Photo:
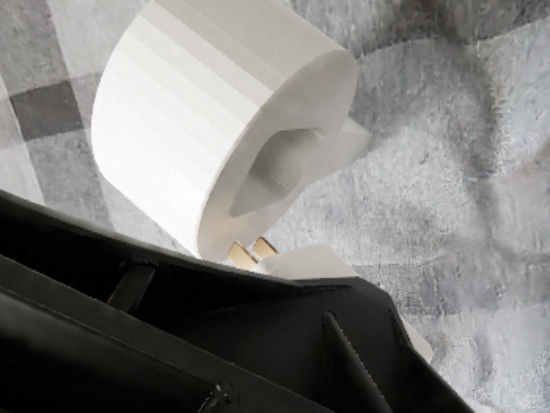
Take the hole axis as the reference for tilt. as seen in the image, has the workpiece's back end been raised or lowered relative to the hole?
it's been lowered.
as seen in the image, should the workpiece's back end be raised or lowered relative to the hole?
it should be raised.
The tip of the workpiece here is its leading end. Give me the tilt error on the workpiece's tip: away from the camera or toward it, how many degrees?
Away from the camera, 7.1°
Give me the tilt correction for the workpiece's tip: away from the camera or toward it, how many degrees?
Toward the camera, 7.1°
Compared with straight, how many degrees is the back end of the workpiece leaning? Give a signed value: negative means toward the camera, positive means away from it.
-7.1°
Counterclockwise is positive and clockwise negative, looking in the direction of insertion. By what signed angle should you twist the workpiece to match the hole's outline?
+2.1°
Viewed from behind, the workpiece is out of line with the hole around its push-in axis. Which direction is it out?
Clockwise
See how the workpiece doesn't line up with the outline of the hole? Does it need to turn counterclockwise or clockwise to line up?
counterclockwise
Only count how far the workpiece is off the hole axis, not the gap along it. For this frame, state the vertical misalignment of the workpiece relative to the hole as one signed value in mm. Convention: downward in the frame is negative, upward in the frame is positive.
-25 mm
